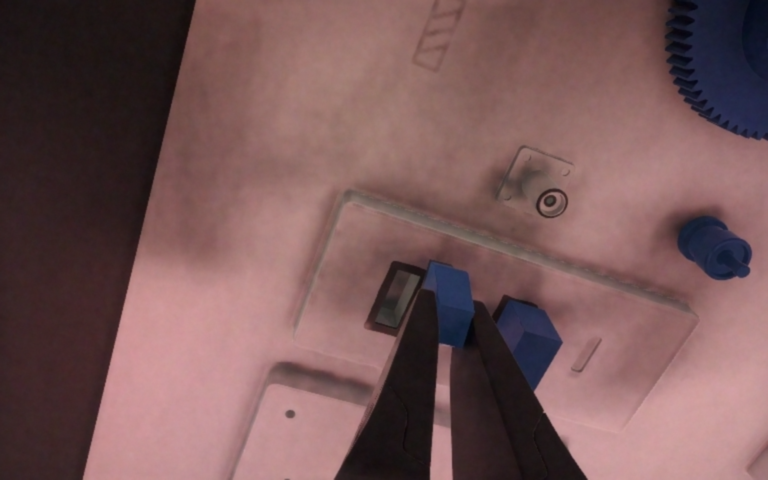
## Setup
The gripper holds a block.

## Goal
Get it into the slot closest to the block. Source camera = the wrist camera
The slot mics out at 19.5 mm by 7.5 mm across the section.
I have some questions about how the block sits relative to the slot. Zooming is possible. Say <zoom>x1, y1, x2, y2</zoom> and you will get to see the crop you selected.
<zoom>330, 180, 530, 380</zoom>
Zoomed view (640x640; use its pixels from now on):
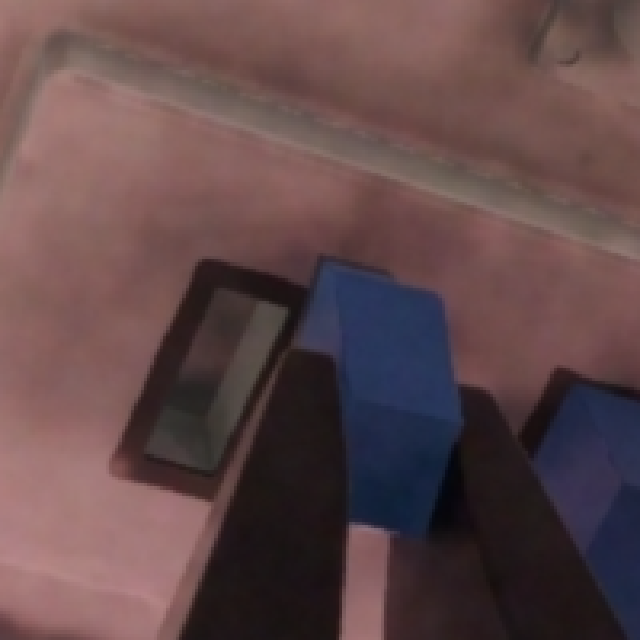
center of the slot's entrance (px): (215, 385)
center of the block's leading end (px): (324, 358)
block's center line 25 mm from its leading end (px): (386, 465)
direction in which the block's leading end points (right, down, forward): [-0.11, -0.24, 0.96]
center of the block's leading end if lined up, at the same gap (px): (219, 410)
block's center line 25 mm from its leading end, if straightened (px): (367, 524)
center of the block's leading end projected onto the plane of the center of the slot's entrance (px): (318, 334)

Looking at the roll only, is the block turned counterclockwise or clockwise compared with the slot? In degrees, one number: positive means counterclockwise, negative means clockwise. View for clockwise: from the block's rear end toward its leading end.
4.5

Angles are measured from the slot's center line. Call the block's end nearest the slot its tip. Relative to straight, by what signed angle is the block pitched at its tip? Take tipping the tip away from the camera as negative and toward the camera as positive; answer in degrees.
-10.7°

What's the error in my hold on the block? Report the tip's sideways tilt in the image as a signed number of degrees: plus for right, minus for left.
-5.2°

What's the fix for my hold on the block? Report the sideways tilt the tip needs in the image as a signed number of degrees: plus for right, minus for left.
5.2°

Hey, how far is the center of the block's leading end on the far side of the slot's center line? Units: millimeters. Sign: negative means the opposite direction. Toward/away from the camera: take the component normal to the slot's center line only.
-3.1

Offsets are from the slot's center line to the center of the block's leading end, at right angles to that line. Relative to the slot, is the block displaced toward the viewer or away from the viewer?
Toward the viewer

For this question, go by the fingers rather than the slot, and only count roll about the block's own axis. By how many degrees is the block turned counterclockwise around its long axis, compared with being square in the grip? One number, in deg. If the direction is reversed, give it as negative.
-1.0
